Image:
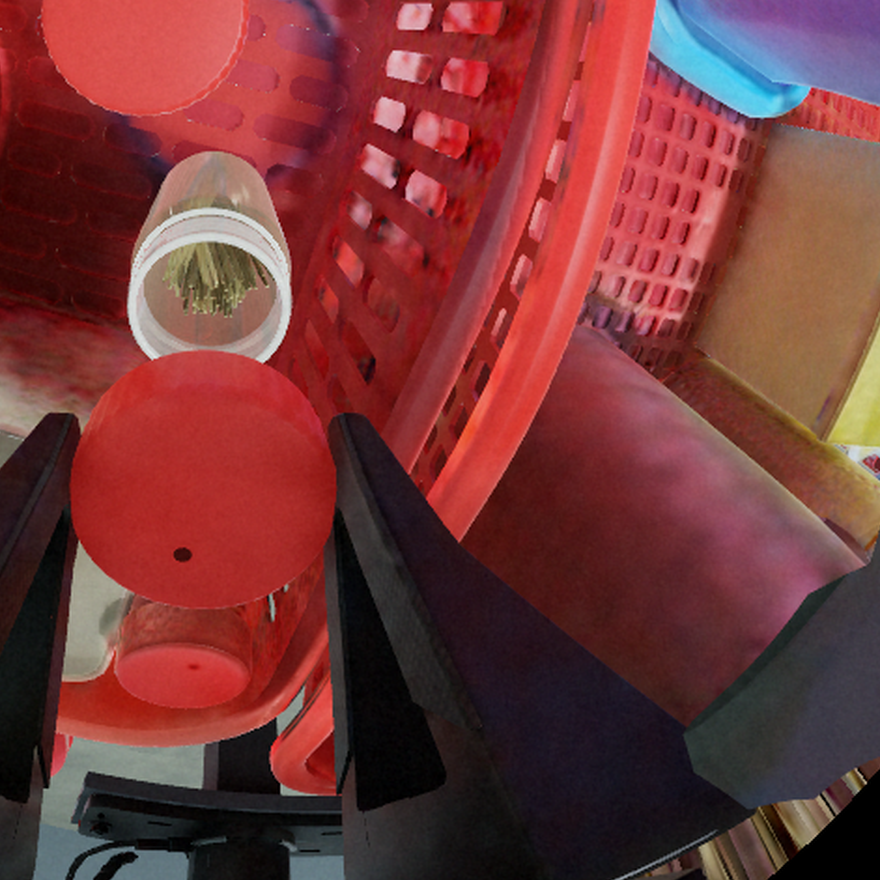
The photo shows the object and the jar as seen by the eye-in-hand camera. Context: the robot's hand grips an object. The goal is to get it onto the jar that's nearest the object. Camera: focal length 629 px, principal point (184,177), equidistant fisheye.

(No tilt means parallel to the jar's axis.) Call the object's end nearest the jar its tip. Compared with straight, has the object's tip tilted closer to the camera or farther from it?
Farther from the camera.
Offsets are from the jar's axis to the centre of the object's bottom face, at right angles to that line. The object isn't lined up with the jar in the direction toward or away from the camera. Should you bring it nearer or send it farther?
Nearer
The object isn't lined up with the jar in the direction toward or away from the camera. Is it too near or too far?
Too far
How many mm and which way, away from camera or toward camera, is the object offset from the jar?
15.7 mm away from the camera.
